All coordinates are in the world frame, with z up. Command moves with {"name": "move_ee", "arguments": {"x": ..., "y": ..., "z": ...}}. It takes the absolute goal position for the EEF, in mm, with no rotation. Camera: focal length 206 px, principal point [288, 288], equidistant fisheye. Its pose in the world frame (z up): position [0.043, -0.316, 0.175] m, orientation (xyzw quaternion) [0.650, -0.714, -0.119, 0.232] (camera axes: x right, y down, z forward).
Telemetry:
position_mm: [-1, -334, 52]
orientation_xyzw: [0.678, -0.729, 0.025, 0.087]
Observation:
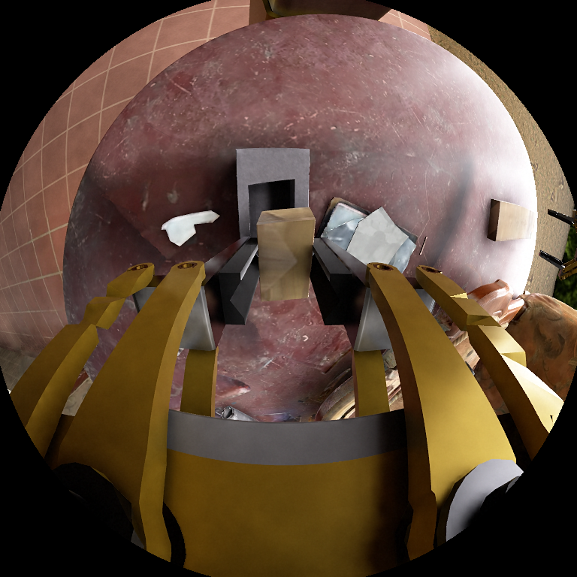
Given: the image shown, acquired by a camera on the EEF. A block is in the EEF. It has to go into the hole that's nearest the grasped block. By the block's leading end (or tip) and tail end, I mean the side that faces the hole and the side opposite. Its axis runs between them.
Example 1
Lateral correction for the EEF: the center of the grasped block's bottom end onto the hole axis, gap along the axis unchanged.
{"name": "move_ee", "arguments": {"x": 16, "y": -327, "z": 52}}
